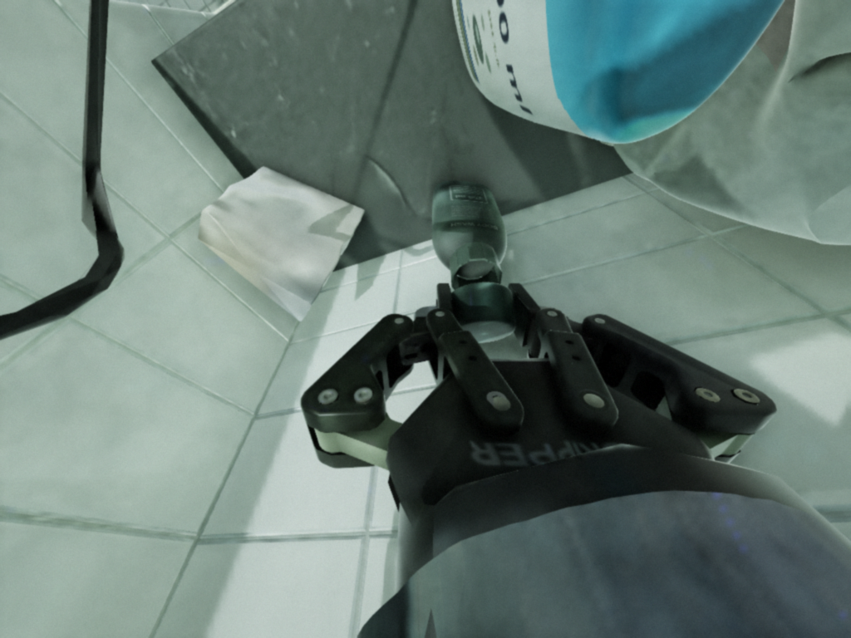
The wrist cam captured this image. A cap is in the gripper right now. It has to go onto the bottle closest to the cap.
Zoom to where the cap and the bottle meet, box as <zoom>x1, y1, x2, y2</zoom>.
<zoom>410, 210, 560, 360</zoom>
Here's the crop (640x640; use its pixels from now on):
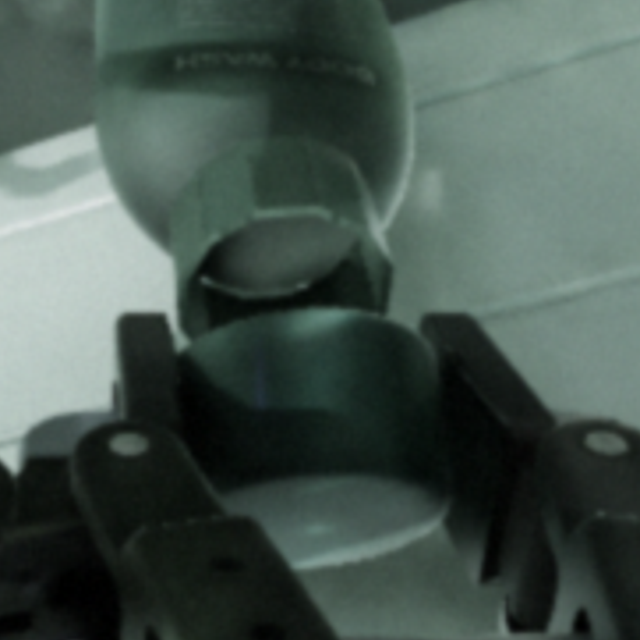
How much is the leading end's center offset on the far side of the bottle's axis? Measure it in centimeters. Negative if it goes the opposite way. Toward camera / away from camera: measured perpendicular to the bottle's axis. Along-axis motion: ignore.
-0.18
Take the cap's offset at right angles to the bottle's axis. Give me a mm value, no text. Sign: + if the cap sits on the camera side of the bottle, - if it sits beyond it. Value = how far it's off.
1.8
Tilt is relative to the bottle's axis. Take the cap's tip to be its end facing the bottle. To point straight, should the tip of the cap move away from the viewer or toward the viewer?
away
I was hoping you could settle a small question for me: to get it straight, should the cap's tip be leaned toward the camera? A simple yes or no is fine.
No
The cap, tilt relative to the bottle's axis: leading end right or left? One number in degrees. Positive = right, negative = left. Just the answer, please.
4
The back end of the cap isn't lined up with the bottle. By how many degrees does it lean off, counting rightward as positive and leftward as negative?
-4°
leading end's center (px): (294, 370)
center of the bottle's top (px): (283, 298)
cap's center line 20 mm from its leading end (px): (308, 502)
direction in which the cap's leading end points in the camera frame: [0.00, -0.90, 0.43]
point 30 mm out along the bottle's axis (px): (309, 436)
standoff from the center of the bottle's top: 1.86 cm
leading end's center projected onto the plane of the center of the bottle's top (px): (279, 289)
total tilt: 19°
